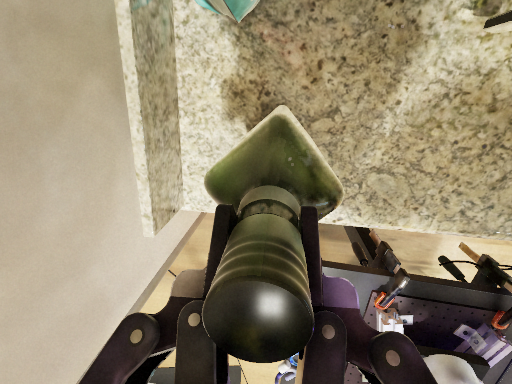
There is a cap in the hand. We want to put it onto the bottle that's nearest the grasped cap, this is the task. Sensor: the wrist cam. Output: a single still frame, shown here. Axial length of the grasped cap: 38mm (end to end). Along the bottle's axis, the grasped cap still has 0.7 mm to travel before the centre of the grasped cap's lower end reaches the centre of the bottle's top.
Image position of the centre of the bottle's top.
(265, 242)
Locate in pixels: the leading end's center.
(265, 247)
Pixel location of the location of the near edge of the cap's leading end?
(269, 213)
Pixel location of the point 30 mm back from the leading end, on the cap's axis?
(259, 302)
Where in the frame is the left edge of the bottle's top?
(232, 238)
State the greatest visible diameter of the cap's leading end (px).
75 px
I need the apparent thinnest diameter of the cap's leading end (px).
64 px
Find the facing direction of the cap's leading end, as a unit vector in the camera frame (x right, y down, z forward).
[0.10, -0.34, 0.94]
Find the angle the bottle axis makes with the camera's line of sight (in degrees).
32°
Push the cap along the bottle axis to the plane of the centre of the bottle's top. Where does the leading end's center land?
(265, 246)
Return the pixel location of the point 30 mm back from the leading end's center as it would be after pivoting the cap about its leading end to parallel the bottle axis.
(258, 303)
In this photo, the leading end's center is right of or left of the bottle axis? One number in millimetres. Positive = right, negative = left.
0.3
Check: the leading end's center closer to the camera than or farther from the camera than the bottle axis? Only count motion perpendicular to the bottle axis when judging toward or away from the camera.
farther
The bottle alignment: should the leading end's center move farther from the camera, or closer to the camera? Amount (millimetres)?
closer, 1.8 mm
